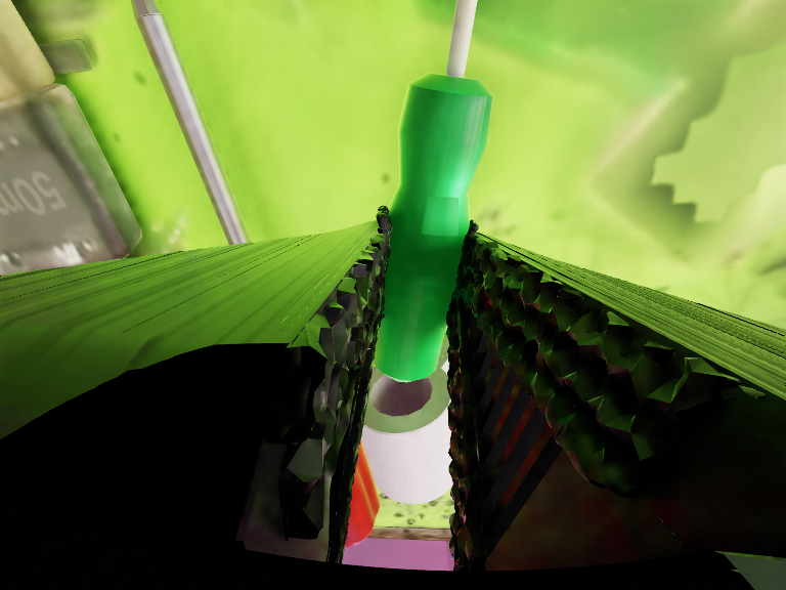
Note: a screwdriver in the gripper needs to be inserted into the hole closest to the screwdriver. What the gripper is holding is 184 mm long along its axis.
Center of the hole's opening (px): (400, 391)
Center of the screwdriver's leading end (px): (402, 367)
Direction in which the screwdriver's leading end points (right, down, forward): [-0.11, 0.83, 0.54]

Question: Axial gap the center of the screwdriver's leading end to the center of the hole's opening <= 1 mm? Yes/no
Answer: No
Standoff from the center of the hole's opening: 15.5 mm
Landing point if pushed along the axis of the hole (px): (410, 406)

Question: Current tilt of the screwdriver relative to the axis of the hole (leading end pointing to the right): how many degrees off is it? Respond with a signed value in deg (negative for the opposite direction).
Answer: -15

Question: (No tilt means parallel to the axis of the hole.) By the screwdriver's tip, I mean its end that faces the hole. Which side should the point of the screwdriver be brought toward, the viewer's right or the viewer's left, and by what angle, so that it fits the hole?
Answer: The viewer's right, 15°

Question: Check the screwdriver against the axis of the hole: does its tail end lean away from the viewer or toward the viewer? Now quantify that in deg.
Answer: Toward, 4 deg

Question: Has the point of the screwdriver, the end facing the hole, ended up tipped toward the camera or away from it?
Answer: Away from it

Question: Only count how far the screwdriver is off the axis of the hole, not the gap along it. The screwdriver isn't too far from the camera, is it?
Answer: No, it isn't.

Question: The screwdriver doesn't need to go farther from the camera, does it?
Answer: Yes, it does.
